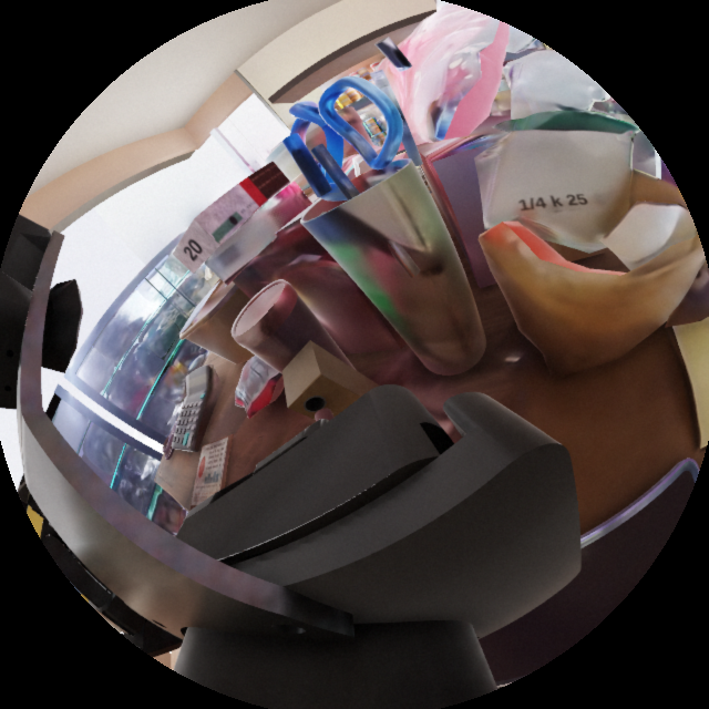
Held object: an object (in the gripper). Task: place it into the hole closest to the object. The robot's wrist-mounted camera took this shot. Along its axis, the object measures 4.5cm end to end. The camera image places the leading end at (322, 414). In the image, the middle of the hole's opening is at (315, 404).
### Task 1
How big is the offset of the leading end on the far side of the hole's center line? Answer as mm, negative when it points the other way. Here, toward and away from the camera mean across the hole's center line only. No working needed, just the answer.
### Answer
-1.8
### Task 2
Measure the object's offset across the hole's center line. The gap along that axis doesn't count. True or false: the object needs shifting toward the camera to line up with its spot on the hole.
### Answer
False
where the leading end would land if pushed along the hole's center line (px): (319, 400)
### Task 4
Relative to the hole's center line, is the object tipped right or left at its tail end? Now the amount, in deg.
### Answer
right, 6°
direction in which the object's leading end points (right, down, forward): [-0.41, -0.59, 0.69]
